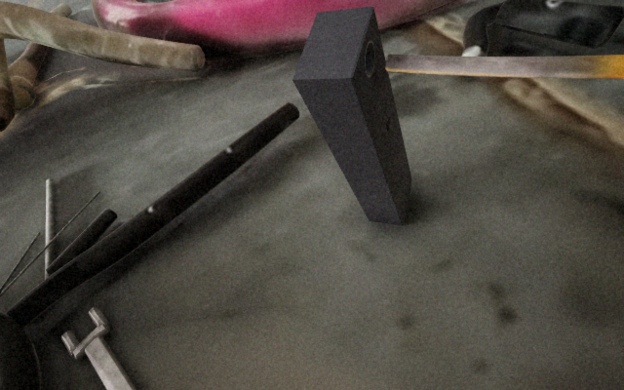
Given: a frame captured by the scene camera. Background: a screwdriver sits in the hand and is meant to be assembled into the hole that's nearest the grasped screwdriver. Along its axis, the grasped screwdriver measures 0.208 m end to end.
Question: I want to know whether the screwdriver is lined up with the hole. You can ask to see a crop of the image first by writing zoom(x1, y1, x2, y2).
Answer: zoom(340, 0, 470, 130)
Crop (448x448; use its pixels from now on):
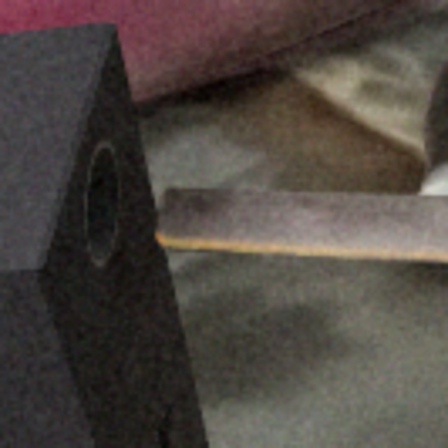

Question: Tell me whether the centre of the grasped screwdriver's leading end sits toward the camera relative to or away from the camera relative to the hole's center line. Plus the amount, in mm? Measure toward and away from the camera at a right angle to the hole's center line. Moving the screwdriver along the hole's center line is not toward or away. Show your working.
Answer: Leading end at (155, 218), hole at (103, 204)
Gap along the axis ≈ 3.8 mm
Pushed straight in, it lands at (109, 220)
Its miss has a component of 6.1 px away from the camera
Scale that way ≈ 3.69 px/mm
Offset = 6.1 / 3.69 = 1.7 mm
Answer: Away, 1.7 mm

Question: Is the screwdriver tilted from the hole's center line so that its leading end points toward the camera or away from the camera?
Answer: Toward

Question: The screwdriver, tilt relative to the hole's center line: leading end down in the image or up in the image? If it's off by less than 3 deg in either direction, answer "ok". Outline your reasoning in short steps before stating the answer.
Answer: Leading end at (155, 218)
10 mm back along its center line: (287, 224)
If it were straight, that would be at (286, 212)
The difference has a component of 12.4 px down in the image
At about 14.03 px/mm, that's 12.4 / 14.03 = 0.9 mm
Its back end leans asin(0.9 / 10) = 5° that way, so its leading end points up in the image
Answer: Up
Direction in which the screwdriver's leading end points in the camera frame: [-0.96, -0.13, 0.24]
